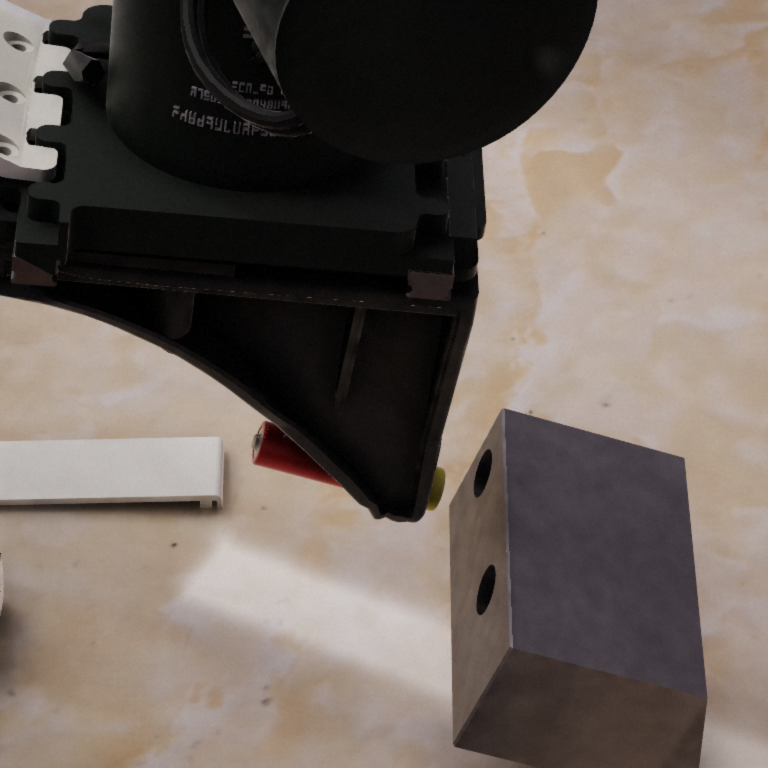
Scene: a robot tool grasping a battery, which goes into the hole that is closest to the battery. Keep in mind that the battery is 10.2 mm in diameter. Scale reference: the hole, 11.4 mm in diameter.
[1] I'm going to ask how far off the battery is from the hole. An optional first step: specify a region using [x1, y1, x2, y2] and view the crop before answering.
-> [370, 420, 570, 620]
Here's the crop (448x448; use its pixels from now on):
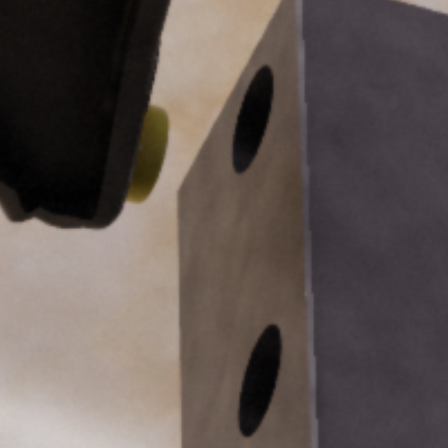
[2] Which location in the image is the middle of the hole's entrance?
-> (252, 119)
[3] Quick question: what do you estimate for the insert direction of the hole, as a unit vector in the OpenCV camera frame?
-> [0.94, 0.26, 0.23]
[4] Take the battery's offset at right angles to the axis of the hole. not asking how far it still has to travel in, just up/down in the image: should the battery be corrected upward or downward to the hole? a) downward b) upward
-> b
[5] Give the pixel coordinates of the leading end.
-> (155, 157)
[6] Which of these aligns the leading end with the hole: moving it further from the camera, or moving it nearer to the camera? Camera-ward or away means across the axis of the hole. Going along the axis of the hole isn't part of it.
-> Further
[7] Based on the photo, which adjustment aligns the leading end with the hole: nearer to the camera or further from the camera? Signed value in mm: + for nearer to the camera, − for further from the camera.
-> -3
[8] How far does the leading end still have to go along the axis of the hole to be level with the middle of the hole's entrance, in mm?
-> 10 mm
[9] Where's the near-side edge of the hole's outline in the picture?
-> (267, 123)
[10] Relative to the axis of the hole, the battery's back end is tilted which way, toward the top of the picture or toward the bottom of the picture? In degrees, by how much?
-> 0°
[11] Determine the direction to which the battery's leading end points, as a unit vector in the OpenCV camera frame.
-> [0.94, 0.26, 0.23]
